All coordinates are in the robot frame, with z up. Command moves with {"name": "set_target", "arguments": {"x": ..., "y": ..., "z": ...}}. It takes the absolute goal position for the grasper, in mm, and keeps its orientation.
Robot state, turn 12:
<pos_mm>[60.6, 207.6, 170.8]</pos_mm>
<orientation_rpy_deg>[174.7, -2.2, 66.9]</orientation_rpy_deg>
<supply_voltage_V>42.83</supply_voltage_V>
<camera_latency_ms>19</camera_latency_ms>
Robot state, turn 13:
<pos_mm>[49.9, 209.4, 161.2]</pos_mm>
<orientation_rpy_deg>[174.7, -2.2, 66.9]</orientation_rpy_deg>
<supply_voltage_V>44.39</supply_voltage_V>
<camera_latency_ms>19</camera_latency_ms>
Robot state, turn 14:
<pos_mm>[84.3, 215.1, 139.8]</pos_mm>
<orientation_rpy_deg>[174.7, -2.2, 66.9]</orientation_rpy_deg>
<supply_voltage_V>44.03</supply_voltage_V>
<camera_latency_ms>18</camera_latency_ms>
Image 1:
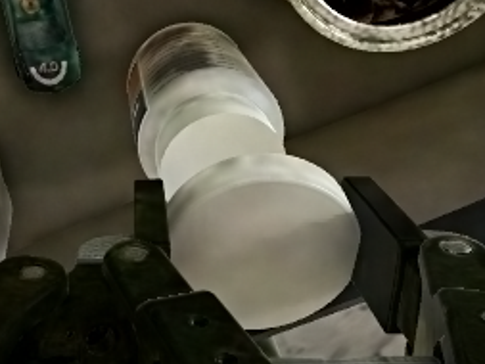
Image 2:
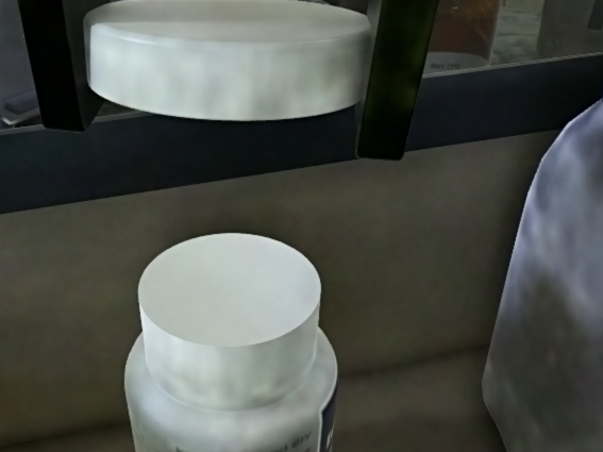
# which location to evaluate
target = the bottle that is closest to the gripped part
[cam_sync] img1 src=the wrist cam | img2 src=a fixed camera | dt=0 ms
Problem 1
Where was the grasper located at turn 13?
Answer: [49.9, 209.4, 161.2]
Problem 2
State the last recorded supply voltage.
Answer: 44.03 V
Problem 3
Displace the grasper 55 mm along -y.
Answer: {"name": "set_target", "arguments": {"x": 84.3, "y": 160.1, "z": 139.8}}
